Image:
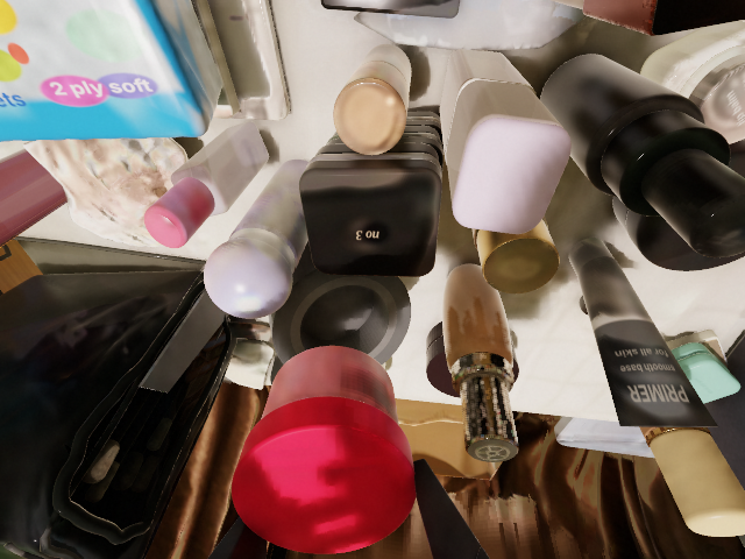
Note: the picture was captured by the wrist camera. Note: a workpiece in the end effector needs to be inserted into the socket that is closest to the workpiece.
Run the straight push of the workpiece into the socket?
No. Swing the workpiece's back end 15 degrees right and 9 degrees to the far side, pivoting on its leading end. Move the workpiece 18.7 mm right and 16.6 mm to the far side. Then push it straight in.
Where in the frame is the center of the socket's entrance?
[346, 326]
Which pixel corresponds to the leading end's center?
[333, 395]
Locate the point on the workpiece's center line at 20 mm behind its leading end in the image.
[330, 434]
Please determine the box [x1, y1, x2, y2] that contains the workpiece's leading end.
[271, 344, 393, 441]
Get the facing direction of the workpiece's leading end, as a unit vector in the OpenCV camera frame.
[-0.05, -0.39, 0.92]
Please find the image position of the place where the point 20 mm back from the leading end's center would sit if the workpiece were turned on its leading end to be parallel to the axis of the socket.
[346, 434]
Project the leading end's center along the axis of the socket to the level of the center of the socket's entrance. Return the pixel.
[305, 318]
